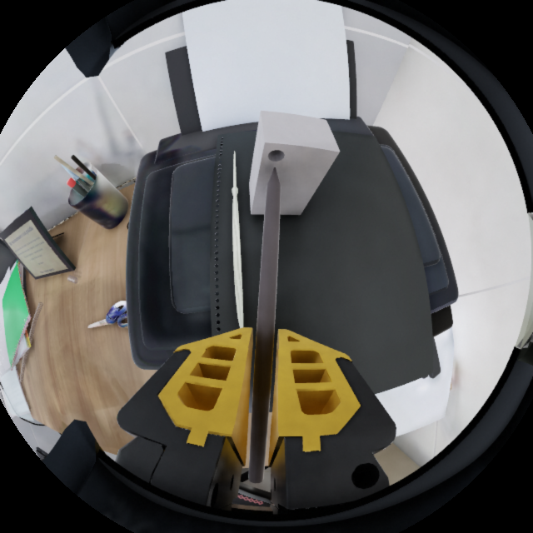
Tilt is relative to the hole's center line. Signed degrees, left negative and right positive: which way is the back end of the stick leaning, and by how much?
-7.9°

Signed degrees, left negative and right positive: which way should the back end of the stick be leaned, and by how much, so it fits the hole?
+7.9°

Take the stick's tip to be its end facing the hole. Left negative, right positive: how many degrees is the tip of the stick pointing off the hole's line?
7.9°

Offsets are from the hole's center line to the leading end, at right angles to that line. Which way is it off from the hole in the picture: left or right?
Left

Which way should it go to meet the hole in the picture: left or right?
Right

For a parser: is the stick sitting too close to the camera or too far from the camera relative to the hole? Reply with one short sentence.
It is too far from the camera.

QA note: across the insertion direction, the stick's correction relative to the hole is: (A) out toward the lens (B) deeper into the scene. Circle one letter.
A
